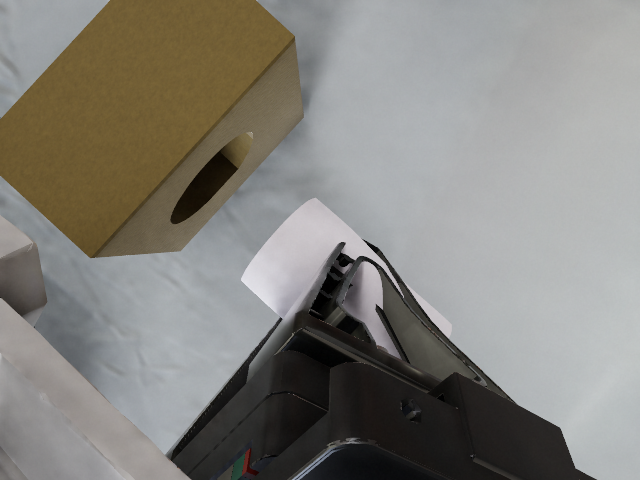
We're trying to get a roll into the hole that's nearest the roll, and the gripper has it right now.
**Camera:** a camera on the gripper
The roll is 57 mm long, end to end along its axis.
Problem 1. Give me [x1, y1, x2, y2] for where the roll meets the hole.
[110, 130, 430, 450]
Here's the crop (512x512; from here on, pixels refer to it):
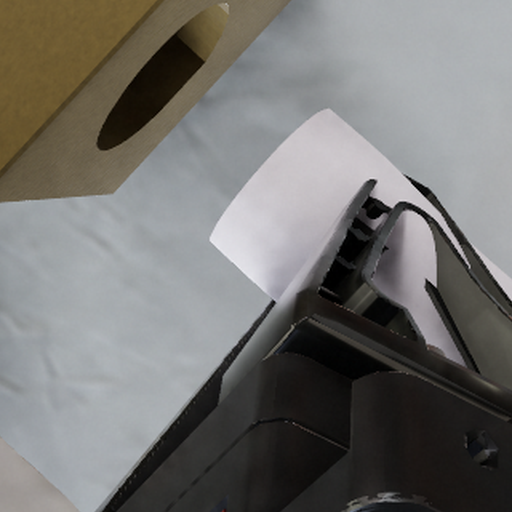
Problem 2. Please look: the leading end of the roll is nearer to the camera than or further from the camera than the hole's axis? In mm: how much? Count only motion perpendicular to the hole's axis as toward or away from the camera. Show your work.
Leading end at (270, 176), hole at (164, 78)
Gap along the axis ≈ 27.8 mm
Pushed straight in, it lands at (167, 80)
Its miss has a component of 3.5 px further from the camera
Scale that way ≈ 1.09 px/mm
Offset = 3.5 / 1.09 = 3.2 mm
=> Further, 3.2 mm
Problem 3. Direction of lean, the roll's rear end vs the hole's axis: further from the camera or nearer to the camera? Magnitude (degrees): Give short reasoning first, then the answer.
If it were straight, the roll would be seen about 87° from end-on
It's seen about 82° from end-on
Its rear end leans 87 - 82 = 5° nearer to the camera, so its leading end points further from the camera
=> Nearer, 5°
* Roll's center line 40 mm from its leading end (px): (421, 314)
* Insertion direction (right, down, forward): [-0.74, -0.68, 0.00]
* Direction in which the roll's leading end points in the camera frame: [-0.74, -0.67, 0.08]
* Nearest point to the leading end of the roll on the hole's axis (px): (269, 175)
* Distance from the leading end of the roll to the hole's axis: 3.2 mm
